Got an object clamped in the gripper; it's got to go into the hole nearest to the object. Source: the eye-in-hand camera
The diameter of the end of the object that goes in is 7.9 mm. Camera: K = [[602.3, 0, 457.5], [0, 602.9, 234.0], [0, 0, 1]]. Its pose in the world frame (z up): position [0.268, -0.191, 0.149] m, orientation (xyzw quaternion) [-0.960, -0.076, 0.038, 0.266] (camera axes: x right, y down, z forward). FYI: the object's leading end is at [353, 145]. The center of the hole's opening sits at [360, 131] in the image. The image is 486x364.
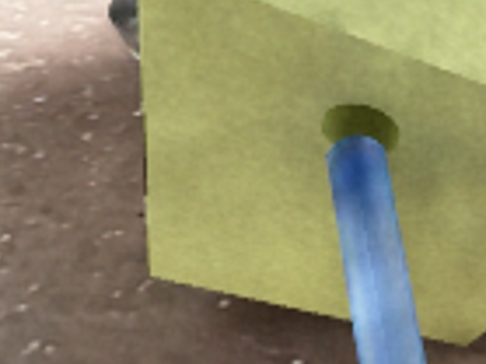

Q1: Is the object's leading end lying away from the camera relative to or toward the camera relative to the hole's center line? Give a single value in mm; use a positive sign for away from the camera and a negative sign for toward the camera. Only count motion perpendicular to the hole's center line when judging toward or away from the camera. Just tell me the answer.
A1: -2.6
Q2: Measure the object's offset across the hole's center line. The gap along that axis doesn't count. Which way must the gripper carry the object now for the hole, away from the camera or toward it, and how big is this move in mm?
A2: Away from the camera, 2.6 mm.
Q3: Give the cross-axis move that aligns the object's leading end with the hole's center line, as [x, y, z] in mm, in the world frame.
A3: [-0.3, 0.0, -2.6]
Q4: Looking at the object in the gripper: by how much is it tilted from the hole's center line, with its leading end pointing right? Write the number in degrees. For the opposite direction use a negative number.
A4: -19
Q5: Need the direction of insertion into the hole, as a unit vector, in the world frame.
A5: [-0.10, 1.00, 0.00]
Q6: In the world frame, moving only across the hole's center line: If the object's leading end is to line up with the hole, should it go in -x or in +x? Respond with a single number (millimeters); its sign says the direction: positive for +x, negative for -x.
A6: -0.3
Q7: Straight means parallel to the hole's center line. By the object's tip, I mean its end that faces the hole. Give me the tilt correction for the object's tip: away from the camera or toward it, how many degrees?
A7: Away from the camera, 11°
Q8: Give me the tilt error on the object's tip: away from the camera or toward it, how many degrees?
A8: Toward the camera, 11°
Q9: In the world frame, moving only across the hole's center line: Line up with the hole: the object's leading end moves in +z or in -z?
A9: -z
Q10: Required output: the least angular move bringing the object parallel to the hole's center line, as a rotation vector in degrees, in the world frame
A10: [-16, -2, -15]
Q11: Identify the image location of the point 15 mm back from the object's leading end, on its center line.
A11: [372, 251]
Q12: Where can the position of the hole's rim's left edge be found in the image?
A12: [320, 122]
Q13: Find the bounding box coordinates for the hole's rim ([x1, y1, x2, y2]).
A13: [320, 103, 399, 155]
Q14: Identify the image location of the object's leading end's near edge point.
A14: [358, 131]
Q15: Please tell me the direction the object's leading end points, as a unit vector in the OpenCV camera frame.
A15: [-0.20, -0.94, 0.26]
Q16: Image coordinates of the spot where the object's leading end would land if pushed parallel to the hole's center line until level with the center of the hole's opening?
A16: [359, 118]
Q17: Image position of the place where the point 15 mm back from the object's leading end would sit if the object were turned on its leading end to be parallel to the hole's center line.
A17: [334, 241]
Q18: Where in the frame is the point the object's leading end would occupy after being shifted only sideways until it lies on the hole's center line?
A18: [355, 157]
